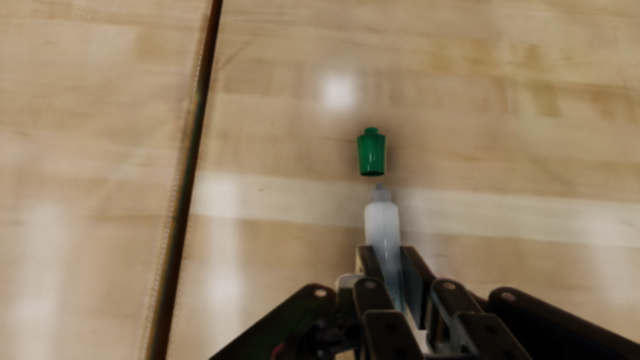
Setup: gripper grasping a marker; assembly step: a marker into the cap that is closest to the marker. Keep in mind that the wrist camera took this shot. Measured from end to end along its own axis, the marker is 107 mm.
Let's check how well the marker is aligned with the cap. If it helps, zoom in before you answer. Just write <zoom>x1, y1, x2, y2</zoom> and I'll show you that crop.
<zoom>310, 160, 450, 300</zoom>
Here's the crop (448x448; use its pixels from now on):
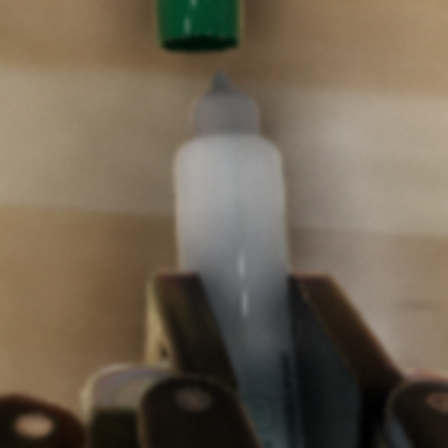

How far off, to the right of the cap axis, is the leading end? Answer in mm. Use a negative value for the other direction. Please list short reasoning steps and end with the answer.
Leading end at (220, 70), cap at (198, 44)
Gap along the axis ≈ 5.8 mm
Pushed straight in, it lands at (219, 37)
Its miss has a component of 21.1 px to the right
Scale that way ≈ 5.65 px/mm
Offset = 21.1 / 5.65 = 3.7 mm
So: 3.7

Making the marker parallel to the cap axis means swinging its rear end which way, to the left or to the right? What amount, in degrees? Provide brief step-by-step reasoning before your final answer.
Leading end at (220, 70)
50 mm back along its center line: (240, 360)
If it were straight, that would be at (228, 365)
The difference has a component of 10.8 px to the right
At about 6.36 px/mm, that's 10.8 / 6.36 = 1.7 mm
Its rear end leans asin(1.7 / 50) = 2° that way, so its leading end points to the left
So: left, 2°

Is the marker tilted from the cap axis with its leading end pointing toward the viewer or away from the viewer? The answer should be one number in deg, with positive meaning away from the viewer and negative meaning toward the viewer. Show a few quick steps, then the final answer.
If it were straight, the marker would be seen about 78° from end-on
It's seen about 64° from end-on
Its rear end leans 78 - 64 = 14° toward the viewer, so its leading end points away from the viewer
So: 14
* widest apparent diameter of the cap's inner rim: 76 px
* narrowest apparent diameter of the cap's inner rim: 17 px
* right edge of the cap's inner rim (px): (237, 43)
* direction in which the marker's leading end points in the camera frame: [0.02, -0.89, 0.45]
